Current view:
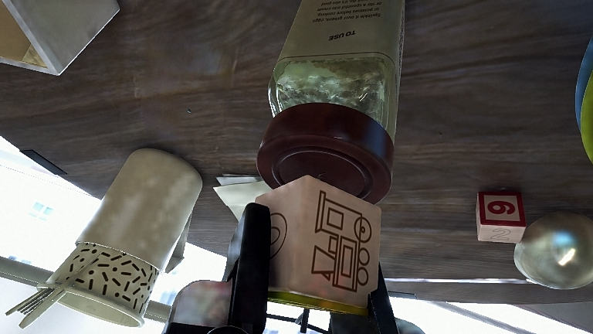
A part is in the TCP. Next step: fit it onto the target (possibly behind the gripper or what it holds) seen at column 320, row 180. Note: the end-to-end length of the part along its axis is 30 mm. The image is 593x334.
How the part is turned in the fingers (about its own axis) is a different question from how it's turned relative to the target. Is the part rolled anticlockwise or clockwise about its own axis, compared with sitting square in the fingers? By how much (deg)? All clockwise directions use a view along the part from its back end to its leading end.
clockwise, 13°

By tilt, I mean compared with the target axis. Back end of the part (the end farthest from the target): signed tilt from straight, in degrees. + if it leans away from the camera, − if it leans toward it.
9°

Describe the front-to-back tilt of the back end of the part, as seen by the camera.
Leaning away from the camera

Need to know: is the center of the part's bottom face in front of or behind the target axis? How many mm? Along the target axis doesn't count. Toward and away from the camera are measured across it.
in front, 3 mm

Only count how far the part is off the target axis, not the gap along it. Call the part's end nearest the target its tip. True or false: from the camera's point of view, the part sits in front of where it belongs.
True

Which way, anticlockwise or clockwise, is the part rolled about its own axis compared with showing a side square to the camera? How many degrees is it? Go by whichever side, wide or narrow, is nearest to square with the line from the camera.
clockwise, 34°

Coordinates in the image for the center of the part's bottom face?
[315, 201]

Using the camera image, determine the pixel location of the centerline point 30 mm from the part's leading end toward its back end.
[300, 306]

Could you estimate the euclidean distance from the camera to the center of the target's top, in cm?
11.2 cm

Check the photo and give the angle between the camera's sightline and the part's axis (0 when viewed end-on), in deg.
70°

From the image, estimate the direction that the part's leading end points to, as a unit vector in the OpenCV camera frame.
[0.16, -0.89, 0.42]

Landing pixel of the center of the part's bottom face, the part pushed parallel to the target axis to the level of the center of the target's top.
[321, 176]

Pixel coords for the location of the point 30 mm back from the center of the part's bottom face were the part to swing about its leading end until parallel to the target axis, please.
[293, 302]
